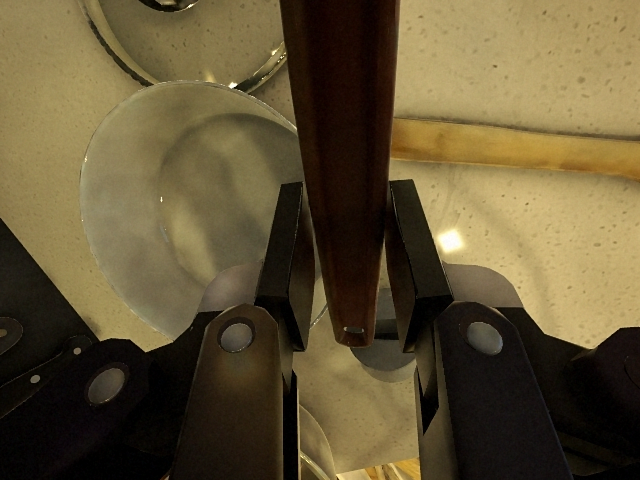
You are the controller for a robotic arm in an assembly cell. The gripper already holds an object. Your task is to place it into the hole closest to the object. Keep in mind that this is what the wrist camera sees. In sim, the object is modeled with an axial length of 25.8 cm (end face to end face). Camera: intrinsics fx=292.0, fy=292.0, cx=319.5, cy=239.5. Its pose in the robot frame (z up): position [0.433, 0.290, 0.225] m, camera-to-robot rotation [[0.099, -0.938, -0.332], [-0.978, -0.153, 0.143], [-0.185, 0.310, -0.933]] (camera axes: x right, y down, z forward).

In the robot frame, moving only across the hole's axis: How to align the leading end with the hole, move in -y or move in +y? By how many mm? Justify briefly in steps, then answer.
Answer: Move right ≈ 18.3 mm, along [0.48, -0.84, -0.27]
Move away from the camera ≈ 5.1 mm, along [0.41, 0.48, -0.77]
y: 18.3 × -0.84 + 5.1 × 0.48 = -12.9 mm
Answer: -y, 12.9 mm
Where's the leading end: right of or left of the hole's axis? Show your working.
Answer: Leading end at [354, 341], hole at [384, 329]
Gap along the axis ≈ 14.3 mm
Pushed straight in, it lands at [359, 349]
Its miss has a component of 31.0 px left
Scale that way ≈ 1.69 px/mm
Offset = 31.0 / 1.69 = 18.3 mm
Answer: Left
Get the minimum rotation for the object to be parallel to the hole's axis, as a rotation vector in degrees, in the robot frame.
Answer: [-6, -2, 8]
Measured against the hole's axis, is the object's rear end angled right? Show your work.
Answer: Leading end at [354, 341]
50 mm back along its center line: [353, 301]
If it were straight, that would be at [331, 302]
The difference has a component of 20.2 px right
At about 2.4 px/mm, that's 20.2 / 2.4 = 8.4 mm
Its rear end leans asin(8.4 / 50) = 10° that way, so its leading end points left
Answer: Yes
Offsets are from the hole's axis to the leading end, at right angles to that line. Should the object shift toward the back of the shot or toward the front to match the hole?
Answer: Toward the back
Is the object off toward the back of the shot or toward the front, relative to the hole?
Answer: Toward the front
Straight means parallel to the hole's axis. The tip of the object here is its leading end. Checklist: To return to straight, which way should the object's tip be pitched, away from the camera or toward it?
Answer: The tip should be pitched 4° toward the camera.
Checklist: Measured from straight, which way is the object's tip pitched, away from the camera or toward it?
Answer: The tip is pitched 4° away from the camera.
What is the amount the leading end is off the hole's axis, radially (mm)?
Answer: 19.0 mm
